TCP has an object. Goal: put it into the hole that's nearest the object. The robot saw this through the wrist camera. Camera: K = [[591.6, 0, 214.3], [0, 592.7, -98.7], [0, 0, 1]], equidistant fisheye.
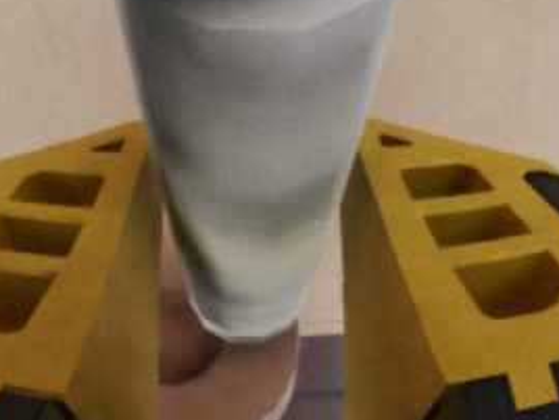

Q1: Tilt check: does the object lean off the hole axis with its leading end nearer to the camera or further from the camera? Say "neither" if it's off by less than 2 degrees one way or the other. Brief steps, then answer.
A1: If it were straight, the object would be seen about 25° from end-on
It's seen about 16° from end-on
Its back end leans 25 - 16 = 9° nearer to the camera, so its leading end points further from the camera
So: Further
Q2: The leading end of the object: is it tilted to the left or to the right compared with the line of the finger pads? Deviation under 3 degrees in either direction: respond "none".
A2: none
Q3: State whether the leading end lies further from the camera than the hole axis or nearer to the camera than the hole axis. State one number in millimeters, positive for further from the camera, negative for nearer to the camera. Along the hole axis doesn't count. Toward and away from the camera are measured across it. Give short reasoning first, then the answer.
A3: Leading end at (247, 292), hole at (166, 335)
Gap along the axis ≈ 7.7 mm
Pushed straight in, it lands at (248, 304)
Its miss has a component of 15.5 px further from the camera
Scale that way ≈ 3.5 px/mm
Offset = 15.5 / 3.5 = 4.4 mm
So: 4.4
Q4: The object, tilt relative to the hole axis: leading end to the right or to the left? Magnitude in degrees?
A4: 1 degree left
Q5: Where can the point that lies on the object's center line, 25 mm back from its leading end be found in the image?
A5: (251, 261)
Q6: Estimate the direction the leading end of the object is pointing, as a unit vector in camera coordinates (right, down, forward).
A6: [0.02, 0.80, 0.60]
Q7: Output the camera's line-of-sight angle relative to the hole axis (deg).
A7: 22
